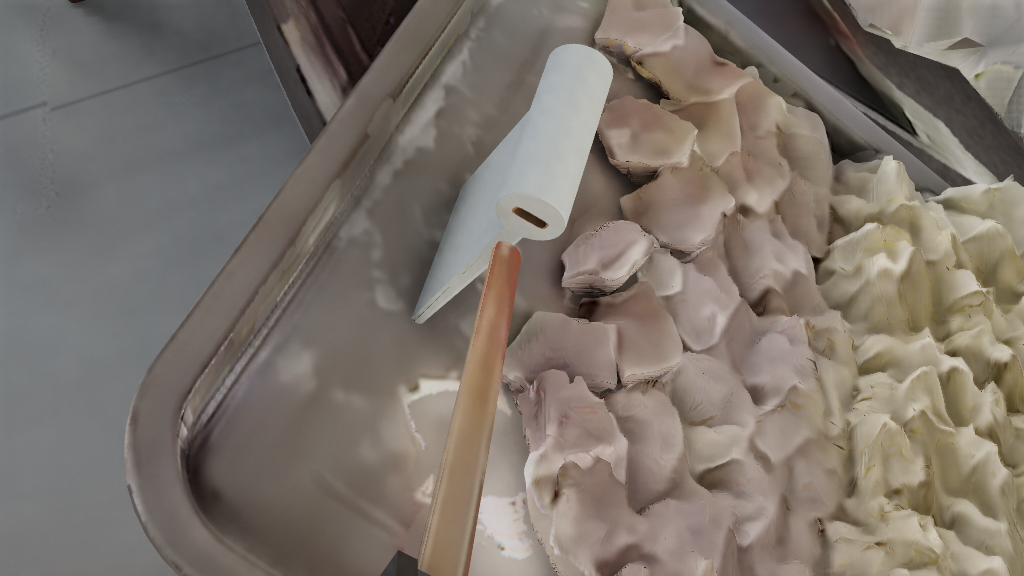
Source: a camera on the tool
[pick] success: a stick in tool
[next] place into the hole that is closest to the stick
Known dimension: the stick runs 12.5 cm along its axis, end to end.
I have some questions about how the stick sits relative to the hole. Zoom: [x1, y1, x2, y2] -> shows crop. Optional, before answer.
[430, 170, 610, 350]
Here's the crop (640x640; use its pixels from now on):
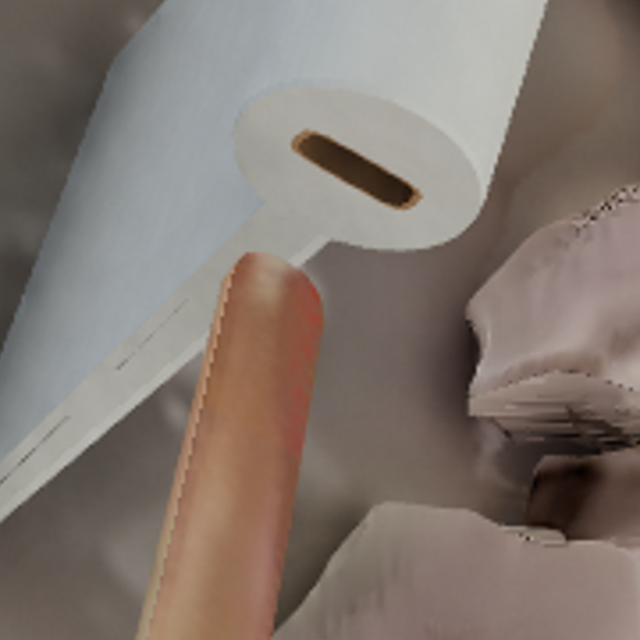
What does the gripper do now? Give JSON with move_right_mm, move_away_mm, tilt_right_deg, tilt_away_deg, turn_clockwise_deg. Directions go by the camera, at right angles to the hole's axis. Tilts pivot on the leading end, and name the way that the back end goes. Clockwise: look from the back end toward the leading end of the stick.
{"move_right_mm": 2.5, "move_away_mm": -2.9, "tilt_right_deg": -5, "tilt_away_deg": 20, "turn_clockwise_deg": 0}
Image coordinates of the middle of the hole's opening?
[356, 170]
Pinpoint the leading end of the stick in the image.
[279, 273]
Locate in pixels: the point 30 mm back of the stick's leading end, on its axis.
[216, 577]
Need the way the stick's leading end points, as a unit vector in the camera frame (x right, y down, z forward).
[0.12, -0.61, 0.78]
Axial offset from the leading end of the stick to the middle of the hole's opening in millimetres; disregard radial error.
7 mm
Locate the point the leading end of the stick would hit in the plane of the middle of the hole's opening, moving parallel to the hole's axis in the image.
[310, 182]
